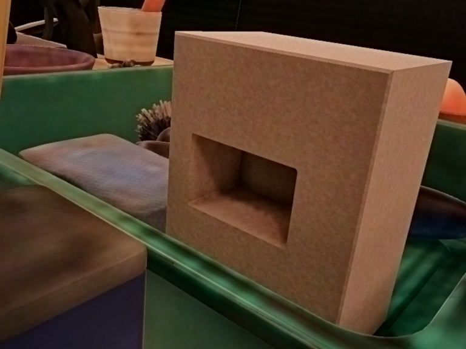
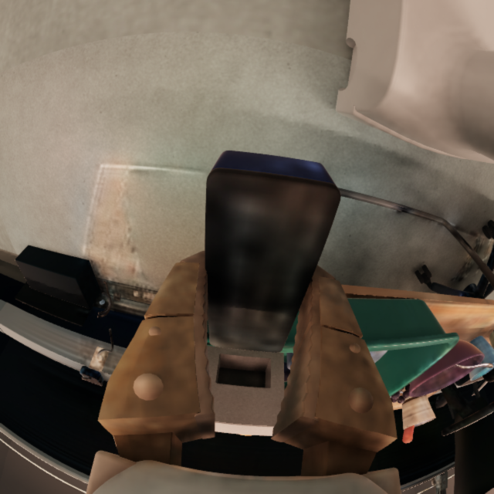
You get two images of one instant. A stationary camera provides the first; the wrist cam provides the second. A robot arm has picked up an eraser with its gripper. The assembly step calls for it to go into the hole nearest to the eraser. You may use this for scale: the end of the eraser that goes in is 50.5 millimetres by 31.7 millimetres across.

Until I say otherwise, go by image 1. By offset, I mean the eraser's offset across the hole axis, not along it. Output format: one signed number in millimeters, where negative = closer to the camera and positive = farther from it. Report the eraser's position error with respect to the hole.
-2.2

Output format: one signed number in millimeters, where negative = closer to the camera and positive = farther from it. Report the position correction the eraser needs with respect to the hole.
2.2
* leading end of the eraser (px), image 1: [92, 261]
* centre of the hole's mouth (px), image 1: [236, 188]
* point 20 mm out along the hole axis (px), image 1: [201, 202]
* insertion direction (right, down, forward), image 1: [0.64, -0.22, 0.74]
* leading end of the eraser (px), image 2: [246, 332]
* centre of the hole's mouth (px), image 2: [244, 370]
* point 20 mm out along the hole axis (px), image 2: [246, 362]
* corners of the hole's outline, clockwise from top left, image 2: [219, 353], [271, 358], [270, 388], [215, 383]
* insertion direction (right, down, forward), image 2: [-0.10, 0.79, 0.61]
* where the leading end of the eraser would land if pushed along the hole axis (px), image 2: [240, 368]
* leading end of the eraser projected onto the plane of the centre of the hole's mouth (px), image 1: [244, 197]

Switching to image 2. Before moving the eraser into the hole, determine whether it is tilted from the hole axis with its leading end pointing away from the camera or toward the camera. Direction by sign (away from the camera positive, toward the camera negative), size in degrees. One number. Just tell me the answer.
0
